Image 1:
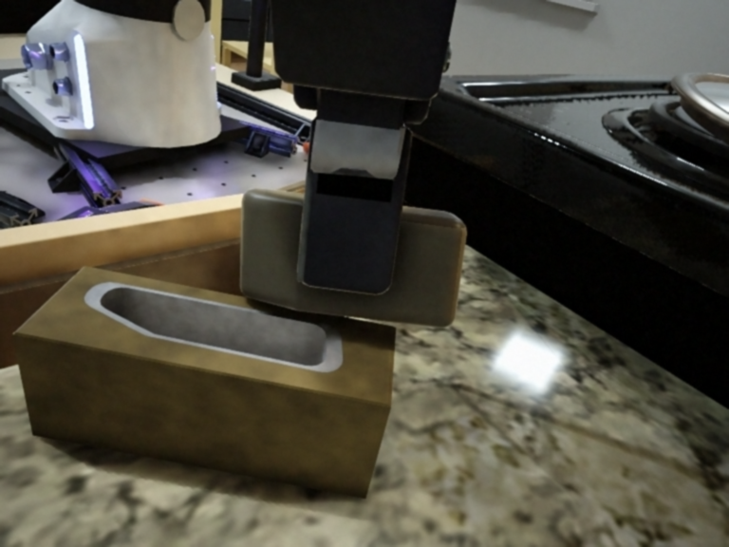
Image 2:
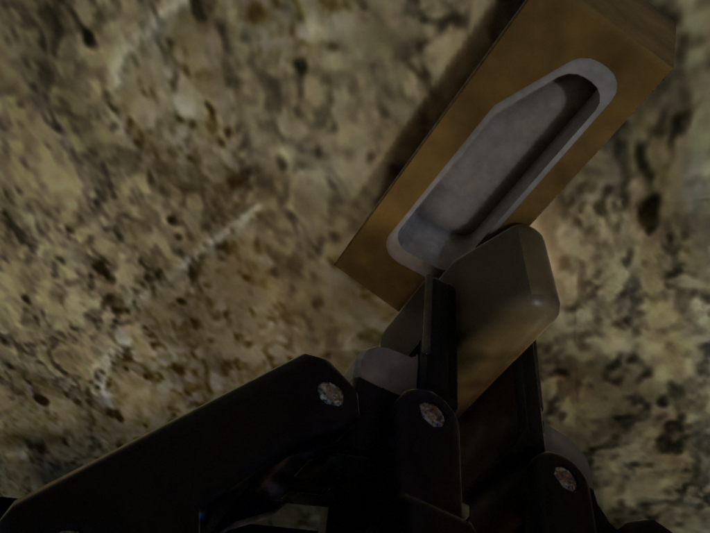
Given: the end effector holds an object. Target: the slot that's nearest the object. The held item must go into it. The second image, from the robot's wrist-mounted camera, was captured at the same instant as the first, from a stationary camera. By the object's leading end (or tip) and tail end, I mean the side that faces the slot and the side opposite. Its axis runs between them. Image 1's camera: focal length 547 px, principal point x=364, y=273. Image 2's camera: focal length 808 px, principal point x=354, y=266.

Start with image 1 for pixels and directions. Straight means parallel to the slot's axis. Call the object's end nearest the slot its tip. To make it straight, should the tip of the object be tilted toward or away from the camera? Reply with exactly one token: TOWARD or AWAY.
AWAY
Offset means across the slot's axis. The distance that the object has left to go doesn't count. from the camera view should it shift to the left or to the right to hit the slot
to the left
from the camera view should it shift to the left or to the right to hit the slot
to the left
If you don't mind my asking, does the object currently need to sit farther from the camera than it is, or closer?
closer
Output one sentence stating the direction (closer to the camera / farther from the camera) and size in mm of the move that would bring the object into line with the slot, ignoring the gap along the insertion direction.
Move it 6.7 mm closer to the camera.
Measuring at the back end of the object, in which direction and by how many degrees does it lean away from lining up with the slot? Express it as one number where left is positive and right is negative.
+3°
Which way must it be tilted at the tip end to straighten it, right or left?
left
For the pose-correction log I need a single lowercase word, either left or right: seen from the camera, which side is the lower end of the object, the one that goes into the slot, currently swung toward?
right
